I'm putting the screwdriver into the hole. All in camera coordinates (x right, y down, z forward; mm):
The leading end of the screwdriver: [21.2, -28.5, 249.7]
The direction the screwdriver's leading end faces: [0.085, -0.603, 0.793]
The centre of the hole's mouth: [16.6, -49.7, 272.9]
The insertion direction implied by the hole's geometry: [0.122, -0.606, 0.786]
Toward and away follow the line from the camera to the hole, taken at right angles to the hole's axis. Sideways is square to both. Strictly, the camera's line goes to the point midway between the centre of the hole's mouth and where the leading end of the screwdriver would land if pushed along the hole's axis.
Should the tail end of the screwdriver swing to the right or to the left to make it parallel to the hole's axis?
Left
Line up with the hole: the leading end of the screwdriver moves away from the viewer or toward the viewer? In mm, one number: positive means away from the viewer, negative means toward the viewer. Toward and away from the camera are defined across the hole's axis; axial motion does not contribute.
-2.0
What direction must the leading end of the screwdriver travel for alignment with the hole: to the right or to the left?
Left
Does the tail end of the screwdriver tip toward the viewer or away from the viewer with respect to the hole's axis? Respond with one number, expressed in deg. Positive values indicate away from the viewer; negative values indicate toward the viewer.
-1
